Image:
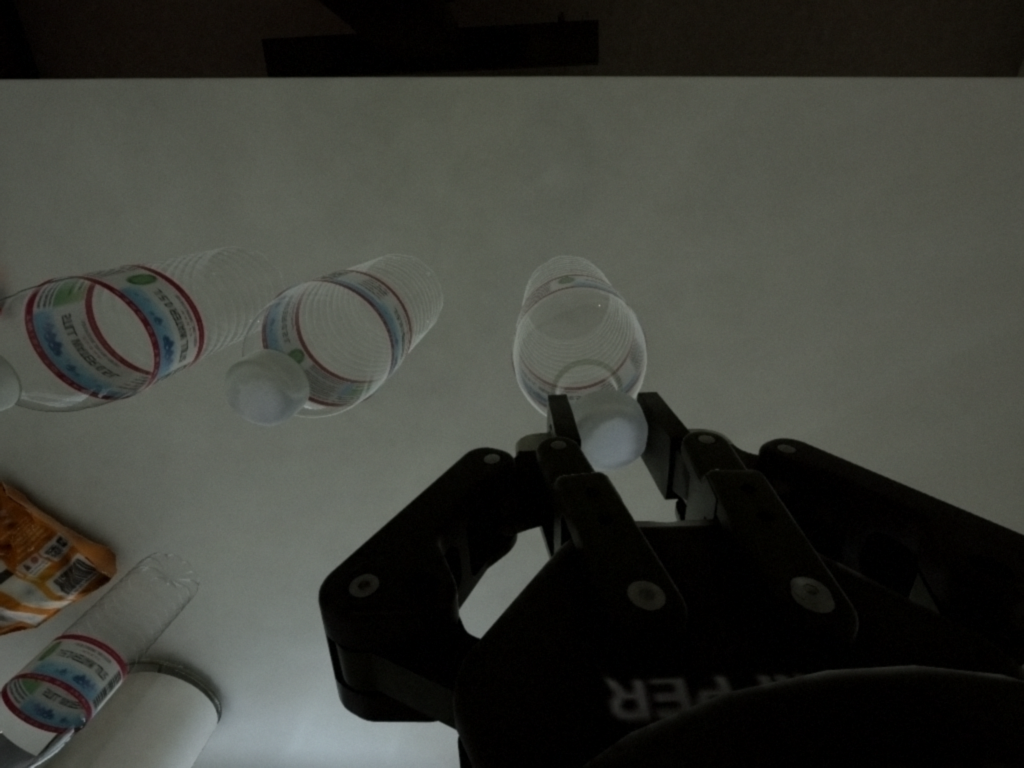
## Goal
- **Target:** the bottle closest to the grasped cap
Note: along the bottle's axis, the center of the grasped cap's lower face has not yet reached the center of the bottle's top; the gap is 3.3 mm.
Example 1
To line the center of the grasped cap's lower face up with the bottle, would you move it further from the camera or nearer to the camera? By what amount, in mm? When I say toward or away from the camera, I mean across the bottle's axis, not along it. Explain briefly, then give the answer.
Leading end at [603, 422], bottle at [589, 404]
Gap along the axis ≈ 3.3 mm
Pushed straight on, it lands at [602, 418]
Its miss has a component of 16.0 px further from the camera
Scale that way ≈ 2.46 px/mm
Offset = 16.0 / 2.46 = 6.5 mm
Answer: nearer, 6.5 mm
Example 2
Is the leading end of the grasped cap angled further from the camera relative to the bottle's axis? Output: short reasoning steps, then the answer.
Leading end at [603, 422]
10 mm back along its center line: [608, 439]
If it were straight, that would be at [607, 435]
The difference has a component of 3.8 px further from the camera
At about 2.57 px/mm, that's 3.8 / 2.57 = 1.5 mm
Its tail end leans asin(1.5 / 10) = 9° that way, so its leading end points nearer to the camera
Answer: no
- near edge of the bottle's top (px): [582, 377]
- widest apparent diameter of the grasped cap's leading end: 80 px
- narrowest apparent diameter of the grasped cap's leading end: 63 px
